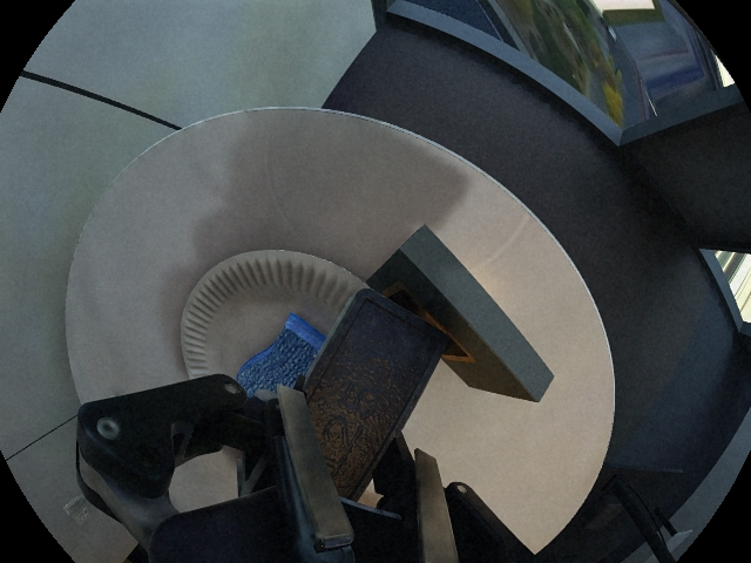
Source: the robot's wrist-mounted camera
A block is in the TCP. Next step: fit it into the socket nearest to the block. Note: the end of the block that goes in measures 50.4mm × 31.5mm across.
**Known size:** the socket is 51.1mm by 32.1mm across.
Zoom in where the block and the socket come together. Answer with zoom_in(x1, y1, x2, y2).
zoom_in(220, 150, 580, 510)
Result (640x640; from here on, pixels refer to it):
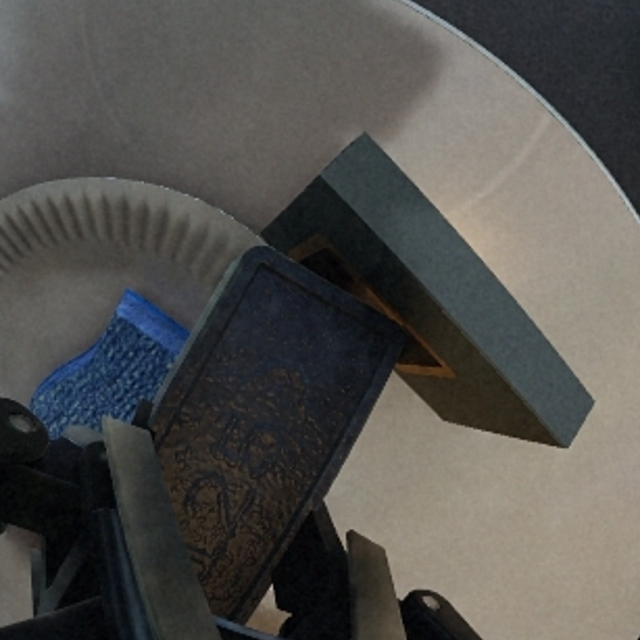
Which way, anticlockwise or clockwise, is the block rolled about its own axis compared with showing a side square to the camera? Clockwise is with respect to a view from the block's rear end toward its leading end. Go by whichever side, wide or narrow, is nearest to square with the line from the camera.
clockwise
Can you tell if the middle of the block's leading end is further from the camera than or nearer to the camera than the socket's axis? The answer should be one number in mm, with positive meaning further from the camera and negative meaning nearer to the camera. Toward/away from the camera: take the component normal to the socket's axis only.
-12.9
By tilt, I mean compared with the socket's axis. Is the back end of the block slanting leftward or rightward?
It slants rightward.
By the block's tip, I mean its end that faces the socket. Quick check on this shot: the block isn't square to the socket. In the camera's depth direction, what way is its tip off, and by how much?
Toward the camera, 6°
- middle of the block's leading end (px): (320, 288)
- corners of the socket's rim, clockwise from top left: (297, 262), (328, 246), (444, 368), (396, 363)
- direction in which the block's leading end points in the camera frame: [0.48, -0.84, 0.25]
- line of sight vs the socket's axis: 72°
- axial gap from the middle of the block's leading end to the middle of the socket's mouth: 8.3 mm
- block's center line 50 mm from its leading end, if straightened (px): (197, 416)
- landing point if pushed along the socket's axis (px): (338, 269)
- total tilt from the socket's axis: 16°
